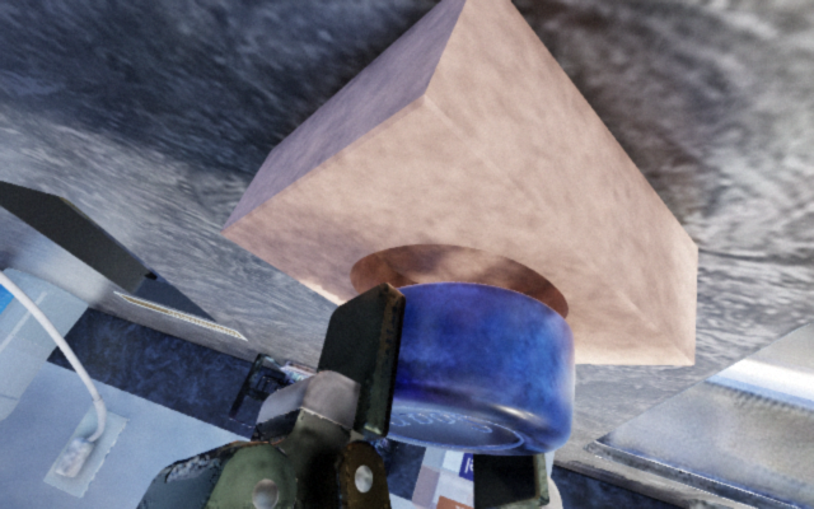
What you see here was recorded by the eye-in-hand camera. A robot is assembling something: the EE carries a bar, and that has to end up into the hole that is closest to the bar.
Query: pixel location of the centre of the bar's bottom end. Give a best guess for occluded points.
(449, 329)

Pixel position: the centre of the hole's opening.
(446, 298)

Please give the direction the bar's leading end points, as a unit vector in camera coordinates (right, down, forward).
[0.23, -0.82, 0.52]

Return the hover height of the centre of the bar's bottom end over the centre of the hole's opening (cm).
1.09

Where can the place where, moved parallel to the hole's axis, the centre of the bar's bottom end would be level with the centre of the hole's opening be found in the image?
(459, 297)

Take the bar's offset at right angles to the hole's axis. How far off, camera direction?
3.3 mm too close to the camera.

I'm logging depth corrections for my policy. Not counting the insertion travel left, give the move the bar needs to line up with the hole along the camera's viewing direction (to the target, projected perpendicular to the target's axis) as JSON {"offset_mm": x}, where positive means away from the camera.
{"offset_mm": 3.3}

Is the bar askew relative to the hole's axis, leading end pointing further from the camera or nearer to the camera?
further

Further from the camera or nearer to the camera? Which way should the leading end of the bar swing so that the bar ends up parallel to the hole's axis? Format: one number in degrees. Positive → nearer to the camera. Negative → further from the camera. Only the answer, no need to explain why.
4

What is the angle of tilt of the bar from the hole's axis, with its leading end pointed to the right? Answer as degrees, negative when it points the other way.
-5

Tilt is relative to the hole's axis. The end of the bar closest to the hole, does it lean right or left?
It leans left.
